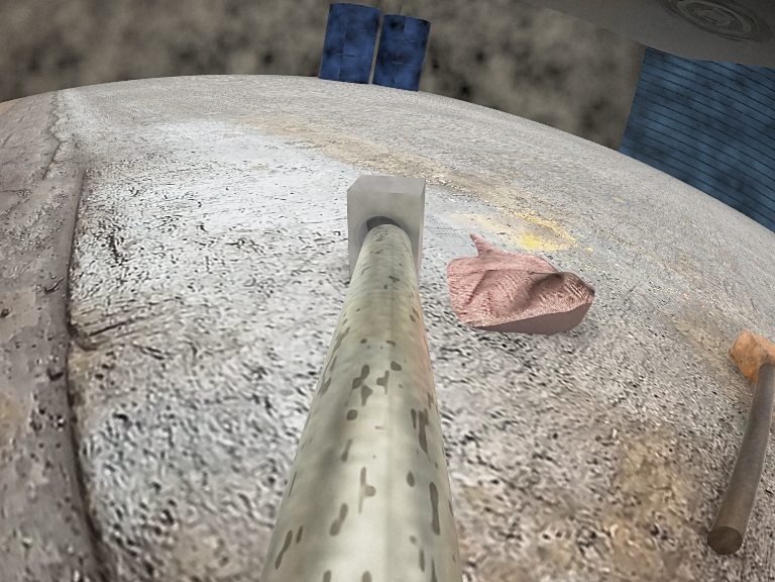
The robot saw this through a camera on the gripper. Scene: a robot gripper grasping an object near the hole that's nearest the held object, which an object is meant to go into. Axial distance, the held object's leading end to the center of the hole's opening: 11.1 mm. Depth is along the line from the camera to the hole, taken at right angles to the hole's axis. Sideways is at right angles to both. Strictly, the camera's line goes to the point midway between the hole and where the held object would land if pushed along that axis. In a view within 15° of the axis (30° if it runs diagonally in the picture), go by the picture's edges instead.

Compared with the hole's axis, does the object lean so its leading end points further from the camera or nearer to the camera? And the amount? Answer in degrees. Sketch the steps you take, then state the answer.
If it were straight, the object would be seen about 26° from end-on
It's seen about 14° from end-on
Its rear end leans 26 - 14 = 12° nearer to the camera, so its leading end points further from the camera
Final answer: 12° further

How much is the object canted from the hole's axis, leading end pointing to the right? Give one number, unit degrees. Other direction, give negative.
-4

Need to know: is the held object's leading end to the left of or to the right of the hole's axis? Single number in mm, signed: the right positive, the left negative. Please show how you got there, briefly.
Leading end at (387, 247), hole at (381, 238)
Gap along the axis ≈ 11.1 mm
Pushed straight in, it lands at (389, 241)
Its miss has a component of 8.8 px to the right
Scale that way ≈ 1.36 px/mm
Offset = 8.8 / 1.36 = 6.5 mm
Final answer: +6.5

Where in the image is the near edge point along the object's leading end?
(395, 225)

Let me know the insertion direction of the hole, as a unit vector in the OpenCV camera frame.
[0.16, -0.50, 0.85]

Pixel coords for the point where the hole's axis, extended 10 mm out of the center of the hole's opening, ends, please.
(378, 243)

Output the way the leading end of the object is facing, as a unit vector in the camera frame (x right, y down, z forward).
[0.02, -0.34, 0.94]

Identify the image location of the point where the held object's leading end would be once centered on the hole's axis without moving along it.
(378, 244)

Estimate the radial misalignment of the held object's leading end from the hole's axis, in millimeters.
6.4
